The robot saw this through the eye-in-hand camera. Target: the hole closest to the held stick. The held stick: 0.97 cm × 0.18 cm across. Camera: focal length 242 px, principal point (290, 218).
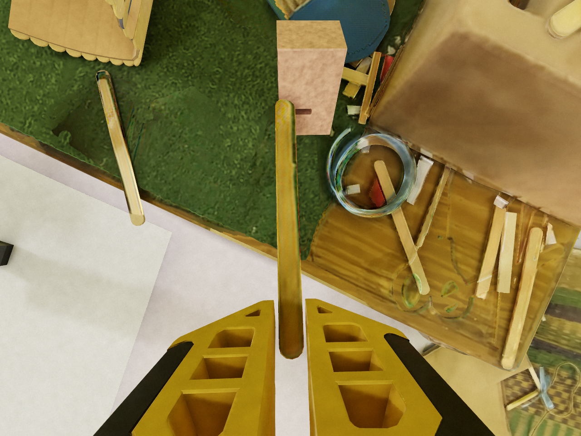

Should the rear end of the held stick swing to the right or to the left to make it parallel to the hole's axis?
Right
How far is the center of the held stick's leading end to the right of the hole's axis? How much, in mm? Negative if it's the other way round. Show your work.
Leading end at (284, 99), hole at (300, 111)
Gap along the axis ≈ 2.8 mm
Pushed straight in, it lands at (284, 96)
Its miss has a component of 15.0 px to the left
Scale that way ≈ 1.97 px/mm
Offset = 15.0 / 1.97 = 7.6 mm
Answer: -7.6
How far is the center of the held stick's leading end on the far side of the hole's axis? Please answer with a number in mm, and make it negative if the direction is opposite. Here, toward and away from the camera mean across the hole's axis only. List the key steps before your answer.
Leading end at (284, 99), hole at (300, 111)
Gap along the axis ≈ 2.8 mm
Pushed straight in, it lands at (284, 96)
Its miss has a component of 16.8 px nearer to the camera
Scale that way ≈ 1.75 px/mm
Offset = 16.8 / 1.75 = 9.6 mm
Answer: -9.6
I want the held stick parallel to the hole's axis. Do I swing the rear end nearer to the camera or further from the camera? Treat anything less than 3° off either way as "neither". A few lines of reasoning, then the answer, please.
If it were straight, the held stick would be seen about 35° from end-on
It's seen about 51° from end-on
Its rear end leans 51 - 35 = 16° further from the camera, so its leading end points nearer to the camera
Answer: Nearer
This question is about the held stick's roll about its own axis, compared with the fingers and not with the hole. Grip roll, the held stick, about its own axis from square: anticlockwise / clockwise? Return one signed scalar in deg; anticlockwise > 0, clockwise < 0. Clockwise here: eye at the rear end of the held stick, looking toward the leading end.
-14
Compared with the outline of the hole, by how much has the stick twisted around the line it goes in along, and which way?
Clockwise, 12°.
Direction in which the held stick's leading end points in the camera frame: [-0.03, -0.97, 0.23]
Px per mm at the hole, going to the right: 1.9
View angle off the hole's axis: 38°
